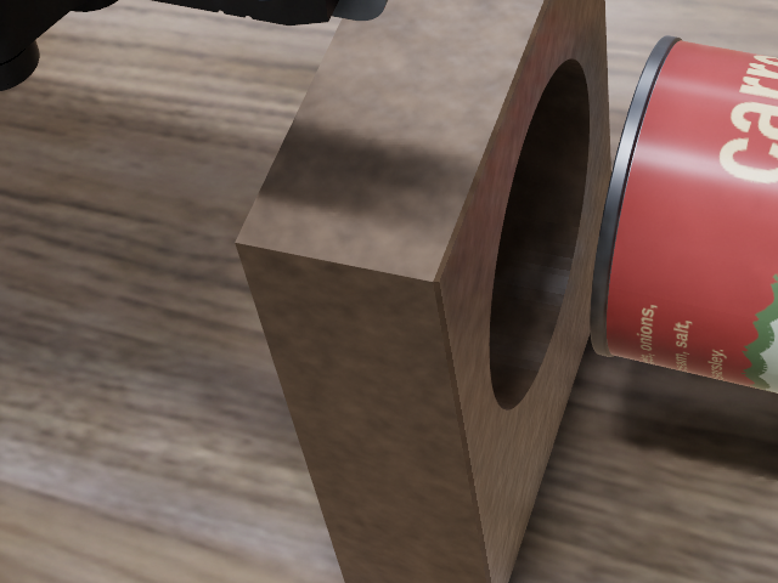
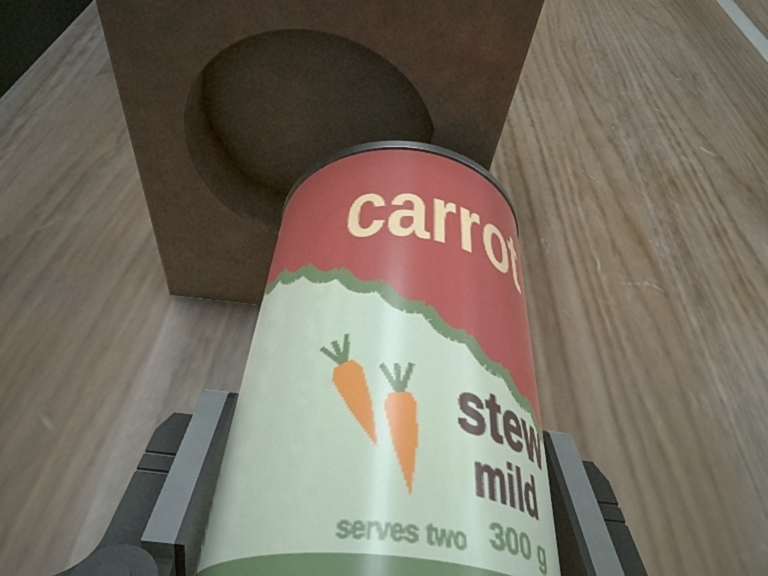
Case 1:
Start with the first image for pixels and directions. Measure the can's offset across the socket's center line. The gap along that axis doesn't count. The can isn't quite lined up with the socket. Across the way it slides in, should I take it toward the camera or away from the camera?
toward

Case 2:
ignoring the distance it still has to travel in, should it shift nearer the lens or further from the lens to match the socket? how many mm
nearer the lens, 30 mm

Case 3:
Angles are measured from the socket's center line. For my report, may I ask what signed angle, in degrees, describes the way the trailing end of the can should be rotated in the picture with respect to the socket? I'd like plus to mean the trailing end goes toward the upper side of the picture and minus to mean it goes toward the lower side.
+2°

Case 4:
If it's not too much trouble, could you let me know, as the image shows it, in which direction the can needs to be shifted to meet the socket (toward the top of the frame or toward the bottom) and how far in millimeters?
Toward the bottom of the frame, 11 mm
